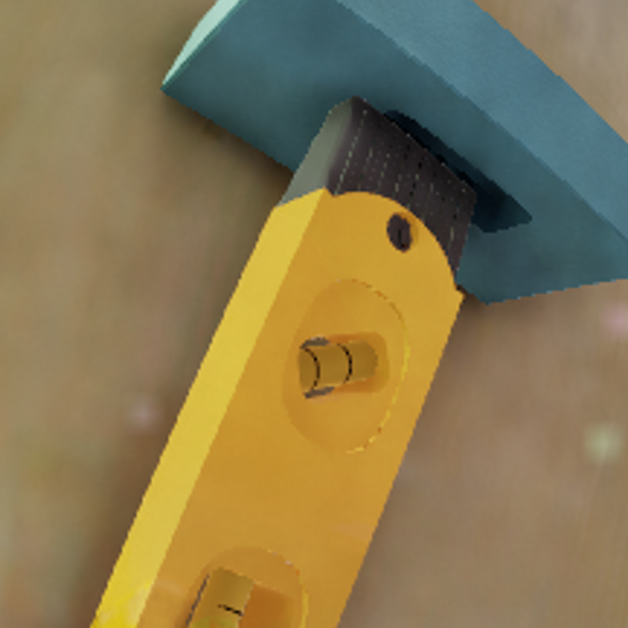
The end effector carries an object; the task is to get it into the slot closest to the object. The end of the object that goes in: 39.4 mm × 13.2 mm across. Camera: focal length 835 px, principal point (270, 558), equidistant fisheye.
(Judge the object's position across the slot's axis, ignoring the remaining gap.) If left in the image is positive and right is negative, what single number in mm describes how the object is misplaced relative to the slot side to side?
+10.1 mm

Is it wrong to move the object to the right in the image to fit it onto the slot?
No

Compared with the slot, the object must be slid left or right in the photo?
Right

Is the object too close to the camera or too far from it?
Too close

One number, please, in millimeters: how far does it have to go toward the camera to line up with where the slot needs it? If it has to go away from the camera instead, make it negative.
-4.6 mm

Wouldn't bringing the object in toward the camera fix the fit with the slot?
No

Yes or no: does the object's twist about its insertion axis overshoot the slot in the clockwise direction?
Yes
